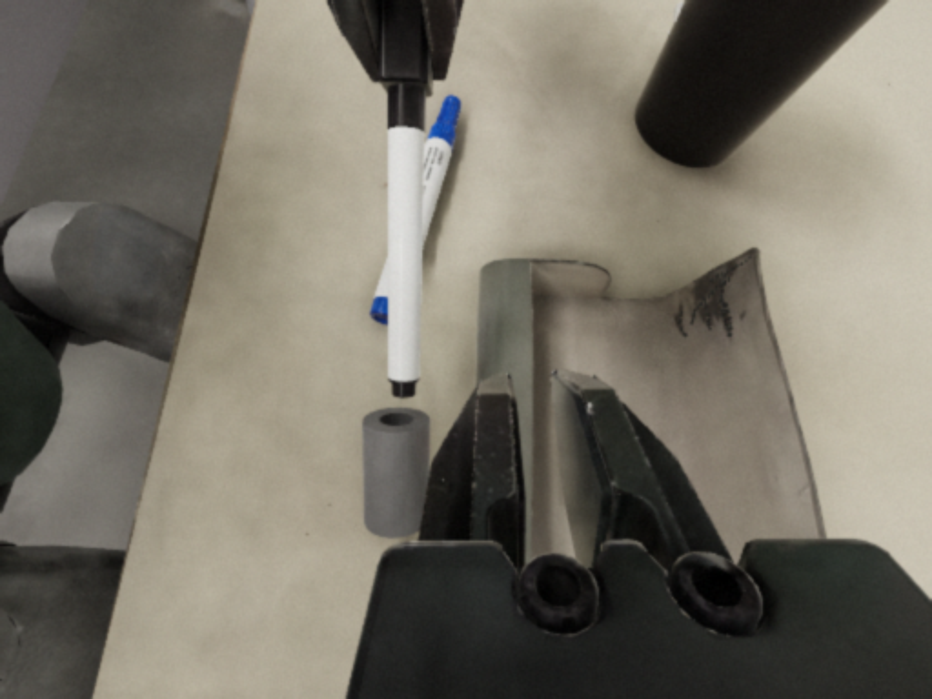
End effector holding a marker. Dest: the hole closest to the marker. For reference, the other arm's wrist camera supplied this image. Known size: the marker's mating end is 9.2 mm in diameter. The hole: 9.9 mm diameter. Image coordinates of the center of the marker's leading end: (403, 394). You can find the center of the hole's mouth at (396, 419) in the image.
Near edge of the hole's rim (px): (396, 425)
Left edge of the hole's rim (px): (379, 419)
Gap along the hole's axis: 5.9 mm
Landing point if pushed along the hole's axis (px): (403, 413)

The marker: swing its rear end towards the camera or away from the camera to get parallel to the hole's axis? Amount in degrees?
0 degrees

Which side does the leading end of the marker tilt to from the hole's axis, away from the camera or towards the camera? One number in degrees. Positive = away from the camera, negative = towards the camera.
0

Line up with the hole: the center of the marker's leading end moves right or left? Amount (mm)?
Left, 2.0 mm

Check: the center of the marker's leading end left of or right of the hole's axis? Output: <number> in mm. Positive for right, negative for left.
+2.0

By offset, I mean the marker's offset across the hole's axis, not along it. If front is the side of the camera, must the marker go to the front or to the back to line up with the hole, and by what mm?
To the front, 4.6 mm.

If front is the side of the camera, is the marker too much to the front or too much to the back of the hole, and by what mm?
Too much to the back, 4.6 mm.
